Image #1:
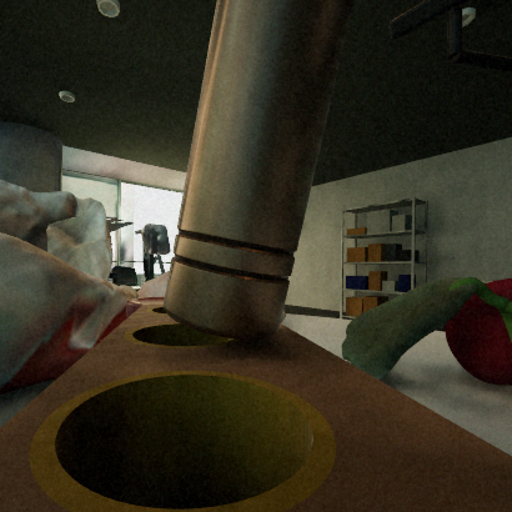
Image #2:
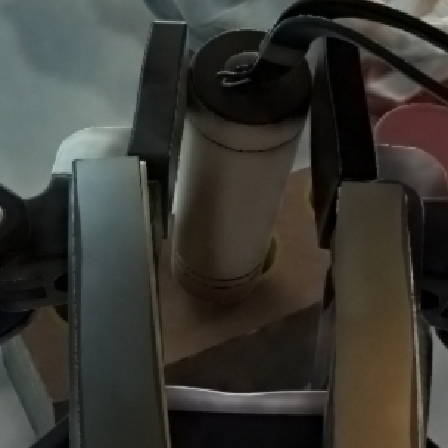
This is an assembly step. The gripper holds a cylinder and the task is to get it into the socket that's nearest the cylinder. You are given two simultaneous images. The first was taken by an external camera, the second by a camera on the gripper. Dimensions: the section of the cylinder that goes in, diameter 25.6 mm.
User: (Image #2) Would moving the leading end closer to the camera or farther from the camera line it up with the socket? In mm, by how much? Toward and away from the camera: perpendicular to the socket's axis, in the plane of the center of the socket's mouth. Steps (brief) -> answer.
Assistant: Image #2: leading end at (216, 264), socket at (233, 246)
Image #1: leading end at (219, 318), socket at (185, 333)
Let g be the gap along the axis, d the offset away from image #2's camera, and s the offset to the right in image #2
s ≈ -3.6 mm
In image #2 it looks -6.1 mm out along the axis: 0.64 g + 0.77 d + 0.01 s = -6.1
In image #1 it looks 3.1 mm out along the axis: 0.98 g + 0.13 d + 0.16 s = 3.1
Solving: g = 5.4 mm, d = -12.4 mm
Final answer: 12.4 mm farther

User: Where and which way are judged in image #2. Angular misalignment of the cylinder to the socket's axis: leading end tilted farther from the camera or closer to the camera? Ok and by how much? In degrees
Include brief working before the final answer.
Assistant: Leading end at (216, 264)
50 mm back along its center line: (233, 173)
If it were straight, that would be at (240, 140)
The difference has a component of 30.8 px closer to the camera
At about 2.88 px/mm, that's 30.8 / 2.88 = 10.7 mm
Its rear end leans asin(10.7 / 50) = 12° that way, so its leading end points farther from the camera
Final answer: 12° farther

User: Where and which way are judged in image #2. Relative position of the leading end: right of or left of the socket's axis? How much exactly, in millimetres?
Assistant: 3.6 mm left
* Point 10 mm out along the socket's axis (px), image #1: (186, 293)
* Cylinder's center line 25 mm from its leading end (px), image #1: (242, 205)
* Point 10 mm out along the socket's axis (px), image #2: (237, 225)
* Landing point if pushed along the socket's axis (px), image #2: (214, 275)
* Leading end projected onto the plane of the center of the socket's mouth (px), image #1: (219, 343)

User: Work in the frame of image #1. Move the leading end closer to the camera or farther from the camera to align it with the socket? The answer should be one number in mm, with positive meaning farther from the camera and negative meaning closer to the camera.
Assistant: +10.2
